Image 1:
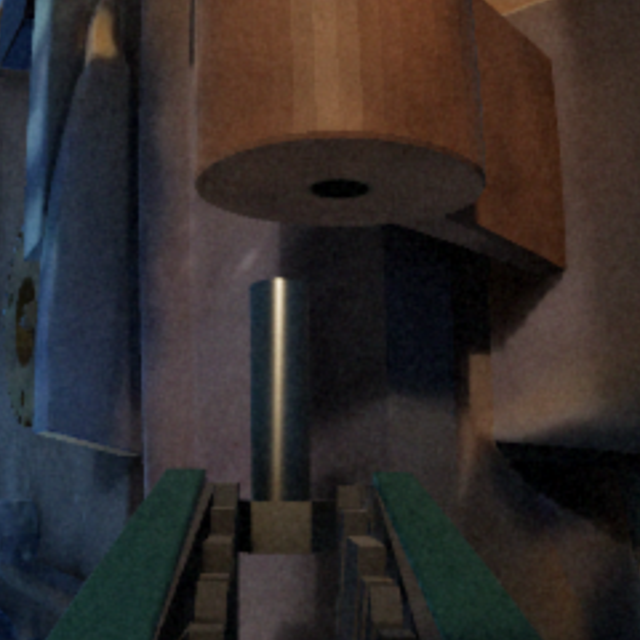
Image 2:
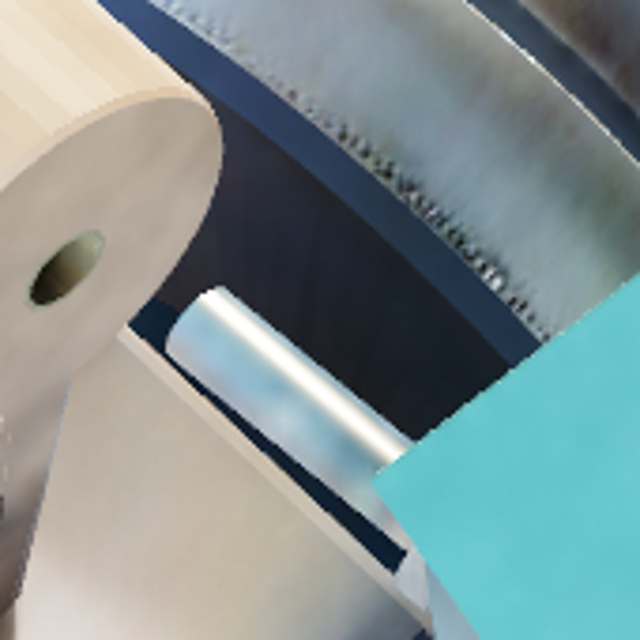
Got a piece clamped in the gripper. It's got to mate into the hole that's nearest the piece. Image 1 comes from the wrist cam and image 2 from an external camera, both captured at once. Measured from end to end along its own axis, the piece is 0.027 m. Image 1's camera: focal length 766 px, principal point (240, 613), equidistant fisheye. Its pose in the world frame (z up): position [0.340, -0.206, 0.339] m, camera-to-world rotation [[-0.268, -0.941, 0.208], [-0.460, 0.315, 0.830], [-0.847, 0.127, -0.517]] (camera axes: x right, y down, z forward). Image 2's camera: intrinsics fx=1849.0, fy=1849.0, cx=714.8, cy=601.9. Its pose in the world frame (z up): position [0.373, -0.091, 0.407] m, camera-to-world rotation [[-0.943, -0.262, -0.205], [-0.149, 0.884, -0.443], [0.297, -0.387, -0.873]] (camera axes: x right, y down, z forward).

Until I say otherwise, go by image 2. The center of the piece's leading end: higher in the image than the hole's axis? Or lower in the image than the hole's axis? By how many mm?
higher, 3.4 mm
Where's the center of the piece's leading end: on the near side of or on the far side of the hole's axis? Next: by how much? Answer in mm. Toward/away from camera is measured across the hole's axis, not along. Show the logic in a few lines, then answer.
Image 2: leading end at (196, 322), hole at (65, 270)
Image 1: leading end at (279, 285), hole at (339, 189)
Let g be the gap along the axis, d the offset away from image 2's camera, and s the offset downward in image 2
s ≈ -3.4 mm
In image 2 it looks 8.3 mm out along the axis: 0.92 g + 0.39 d + 0.01 s = 8.3
In image 1 it looks -6.3 mm across the axis (right is positive): 0.96 d - 0.27 s = -6.3
Solving: g = 12.2 mm, d = -7.5 mm
Answer: near side, 7.5 mm
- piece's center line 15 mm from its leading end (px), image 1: (280, 430)
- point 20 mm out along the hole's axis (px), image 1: (342, 364)
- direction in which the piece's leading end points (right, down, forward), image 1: [-0.01, -0.98, -0.19]
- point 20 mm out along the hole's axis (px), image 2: (268, 453)
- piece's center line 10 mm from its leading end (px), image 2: (308, 414)
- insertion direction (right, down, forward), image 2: [-0.75, -0.67, 0.04]
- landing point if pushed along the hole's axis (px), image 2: (65, 204)
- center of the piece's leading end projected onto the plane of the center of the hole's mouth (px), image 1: (277, 174)
